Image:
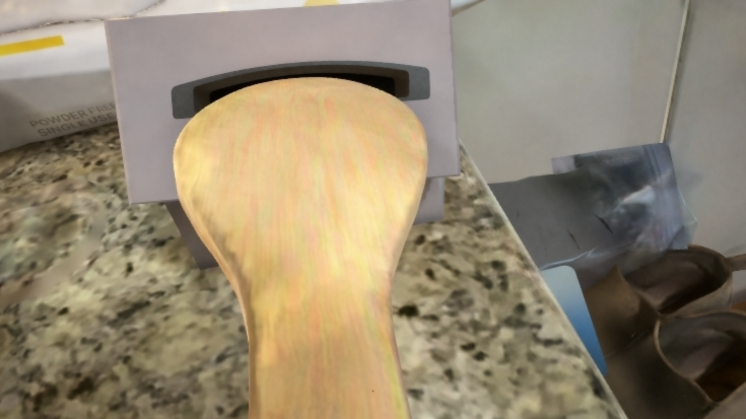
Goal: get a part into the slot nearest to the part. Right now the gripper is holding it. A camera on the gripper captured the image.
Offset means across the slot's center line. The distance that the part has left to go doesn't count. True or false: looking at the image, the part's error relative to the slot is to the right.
False
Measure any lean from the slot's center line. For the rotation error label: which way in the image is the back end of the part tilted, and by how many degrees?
Right, 2°
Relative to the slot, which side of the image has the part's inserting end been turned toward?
Left
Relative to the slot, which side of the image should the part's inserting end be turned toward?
Right
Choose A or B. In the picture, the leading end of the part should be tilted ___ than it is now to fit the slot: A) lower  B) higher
A
